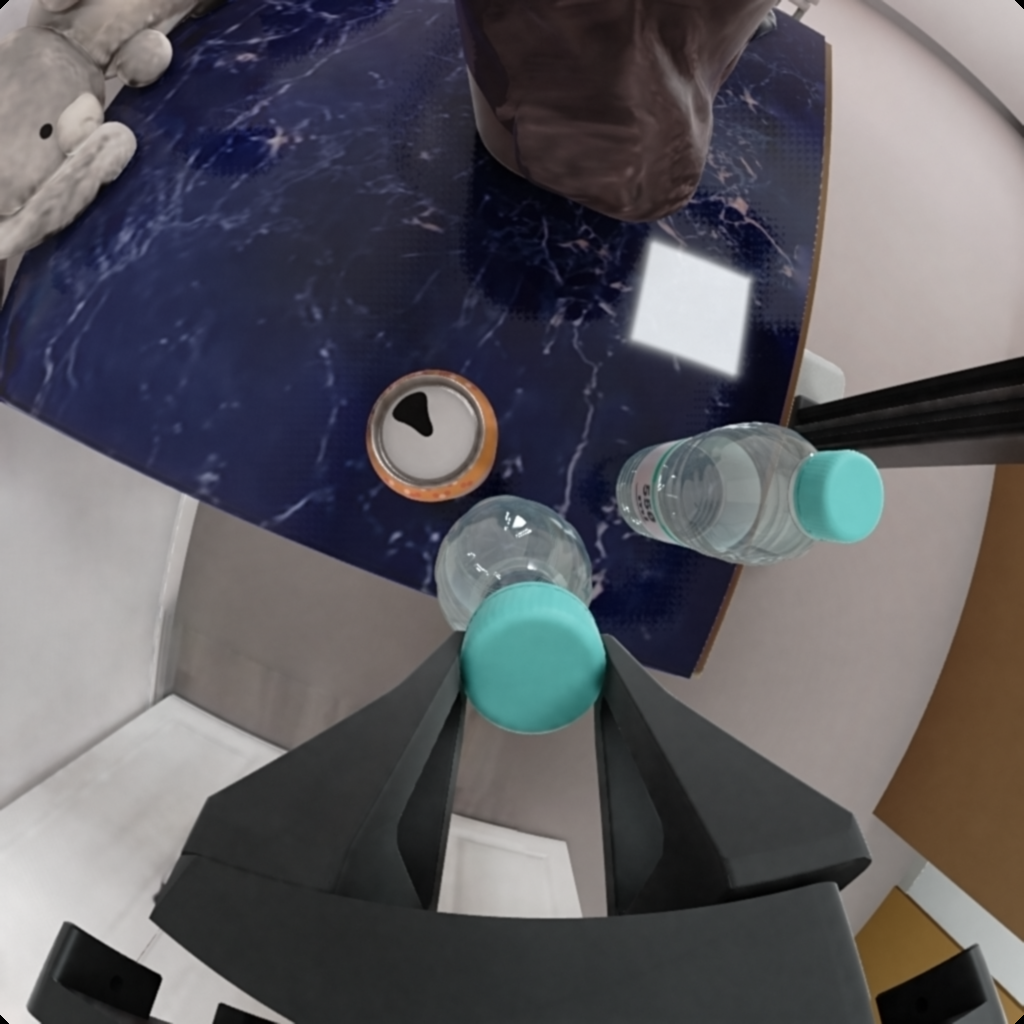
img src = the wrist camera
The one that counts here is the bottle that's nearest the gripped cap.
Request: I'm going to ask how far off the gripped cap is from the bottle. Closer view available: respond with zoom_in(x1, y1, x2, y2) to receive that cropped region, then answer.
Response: zoom_in(410, 520, 690, 800)
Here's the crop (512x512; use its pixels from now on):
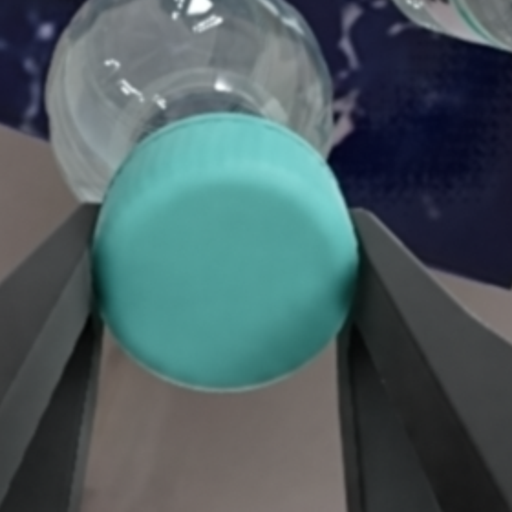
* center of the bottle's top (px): (203, 162)
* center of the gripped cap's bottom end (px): (222, 229)
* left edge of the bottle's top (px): (106, 163)
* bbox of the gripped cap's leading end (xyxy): [100, 112, 343, 335]
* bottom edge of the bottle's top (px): (203, 253)
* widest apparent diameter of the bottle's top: 192 px
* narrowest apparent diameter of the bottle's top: 183 px
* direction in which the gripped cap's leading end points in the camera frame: [0.02, -0.12, 0.99]
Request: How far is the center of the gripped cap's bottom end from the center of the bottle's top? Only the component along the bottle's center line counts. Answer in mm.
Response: Unclear from nearly end-on: roughly 34 to 50 mm. A look from the side would settle it.
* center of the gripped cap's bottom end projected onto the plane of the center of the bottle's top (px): (204, 162)
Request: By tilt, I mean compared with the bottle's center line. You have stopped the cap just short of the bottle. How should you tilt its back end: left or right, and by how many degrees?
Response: Right, 3.7°
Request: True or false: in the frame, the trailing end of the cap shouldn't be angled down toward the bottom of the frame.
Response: True
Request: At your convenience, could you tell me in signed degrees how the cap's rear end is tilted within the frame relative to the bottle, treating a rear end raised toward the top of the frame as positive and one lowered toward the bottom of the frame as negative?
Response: -4.2°
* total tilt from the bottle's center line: 5.6°
